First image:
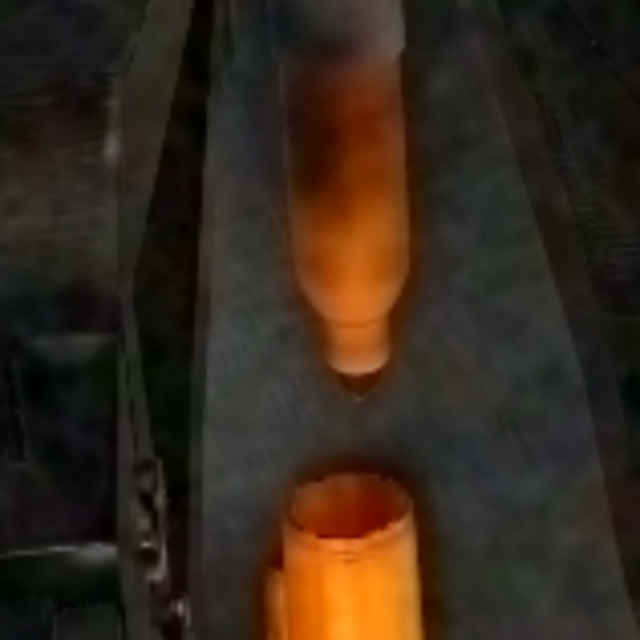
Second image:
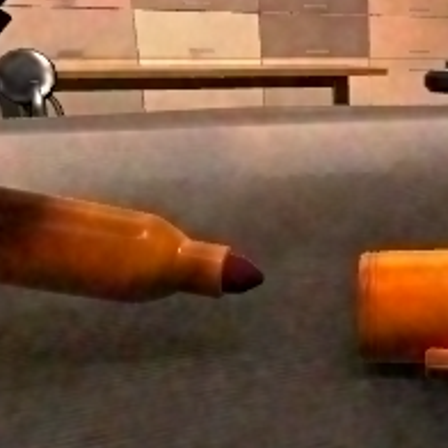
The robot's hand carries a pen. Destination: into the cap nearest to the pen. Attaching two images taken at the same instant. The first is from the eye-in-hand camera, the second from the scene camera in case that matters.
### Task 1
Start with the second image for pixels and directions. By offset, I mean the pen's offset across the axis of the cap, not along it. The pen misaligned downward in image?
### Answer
No
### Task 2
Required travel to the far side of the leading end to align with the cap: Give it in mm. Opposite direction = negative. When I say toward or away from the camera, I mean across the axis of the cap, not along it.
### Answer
-0.7
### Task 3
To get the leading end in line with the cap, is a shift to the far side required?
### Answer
No
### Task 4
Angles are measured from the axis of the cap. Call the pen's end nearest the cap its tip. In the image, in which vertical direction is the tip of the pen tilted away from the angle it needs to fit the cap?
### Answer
Down
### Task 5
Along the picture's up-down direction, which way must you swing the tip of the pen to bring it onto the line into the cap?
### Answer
Upward
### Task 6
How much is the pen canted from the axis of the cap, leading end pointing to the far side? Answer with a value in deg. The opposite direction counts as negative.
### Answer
4
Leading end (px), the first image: (360,397)
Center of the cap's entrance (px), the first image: (347,505)
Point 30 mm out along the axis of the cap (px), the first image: (328,205)
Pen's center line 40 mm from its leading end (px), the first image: (336,16)
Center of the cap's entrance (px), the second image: (362,306)
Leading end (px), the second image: (264,279)
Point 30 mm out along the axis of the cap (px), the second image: (111,310)
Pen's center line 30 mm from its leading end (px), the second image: (9,236)
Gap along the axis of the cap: 12.0 mm
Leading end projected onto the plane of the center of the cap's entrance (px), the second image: (362,278)
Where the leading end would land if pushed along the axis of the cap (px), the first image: (368,519)
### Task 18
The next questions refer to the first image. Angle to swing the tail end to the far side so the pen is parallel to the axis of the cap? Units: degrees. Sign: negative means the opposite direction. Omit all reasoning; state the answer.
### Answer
11
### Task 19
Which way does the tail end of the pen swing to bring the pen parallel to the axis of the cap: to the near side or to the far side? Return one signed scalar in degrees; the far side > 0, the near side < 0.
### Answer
11
